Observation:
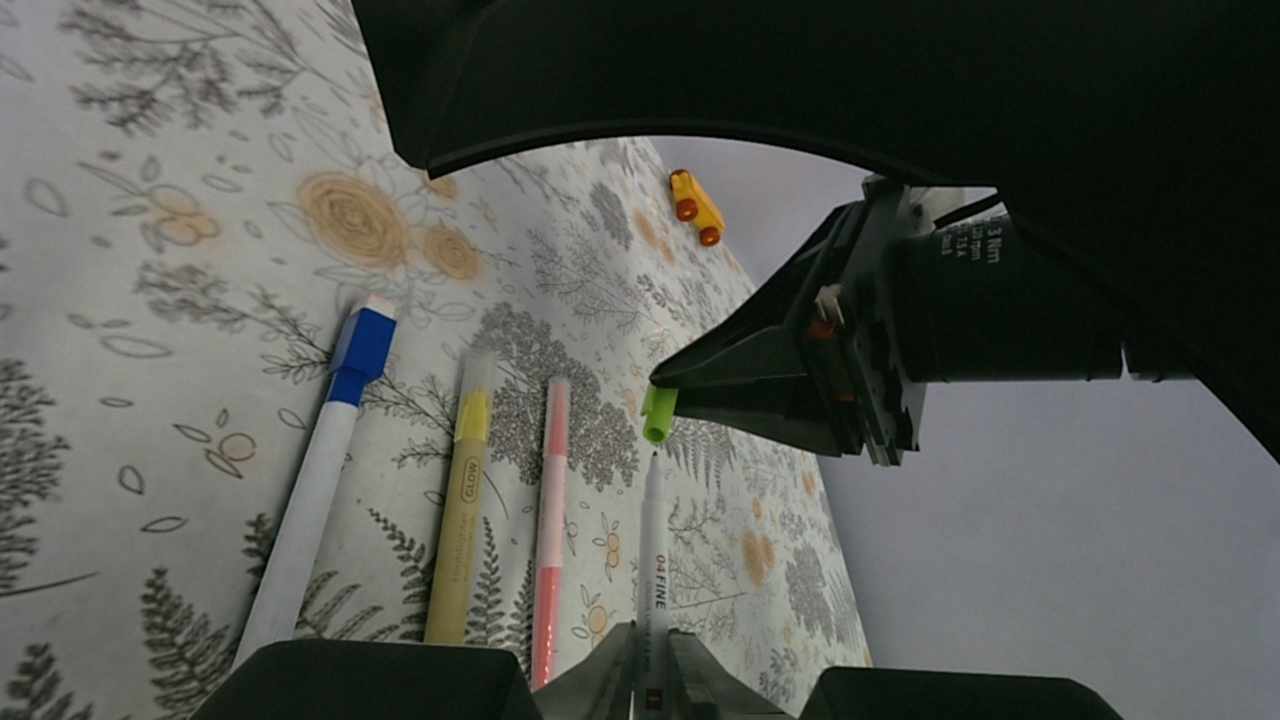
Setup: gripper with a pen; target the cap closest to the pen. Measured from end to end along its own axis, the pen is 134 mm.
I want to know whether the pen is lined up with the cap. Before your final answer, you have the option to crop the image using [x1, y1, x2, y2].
[590, 410, 710, 530]
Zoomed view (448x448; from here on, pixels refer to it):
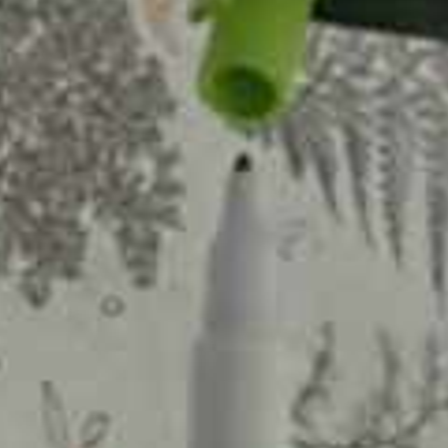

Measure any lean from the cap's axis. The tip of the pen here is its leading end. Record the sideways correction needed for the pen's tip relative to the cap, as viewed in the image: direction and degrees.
Right, 11.2°

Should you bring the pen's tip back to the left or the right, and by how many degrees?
The right, 11.2°

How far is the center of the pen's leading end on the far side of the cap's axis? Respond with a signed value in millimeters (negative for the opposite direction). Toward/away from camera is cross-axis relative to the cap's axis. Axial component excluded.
-2.9

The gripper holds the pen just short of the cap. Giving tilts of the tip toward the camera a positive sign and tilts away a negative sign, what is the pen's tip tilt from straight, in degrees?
+7.7°
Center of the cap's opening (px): (241, 92)
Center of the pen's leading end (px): (243, 151)
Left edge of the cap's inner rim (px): (206, 82)
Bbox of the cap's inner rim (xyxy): [206, 66, 276, 117]
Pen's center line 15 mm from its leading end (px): (241, 275)
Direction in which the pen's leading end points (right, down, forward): [0.04, -0.71, 0.70]
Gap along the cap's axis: 11.2 mm
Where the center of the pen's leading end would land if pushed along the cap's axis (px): (261, 79)
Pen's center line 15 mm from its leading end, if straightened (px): (216, 259)
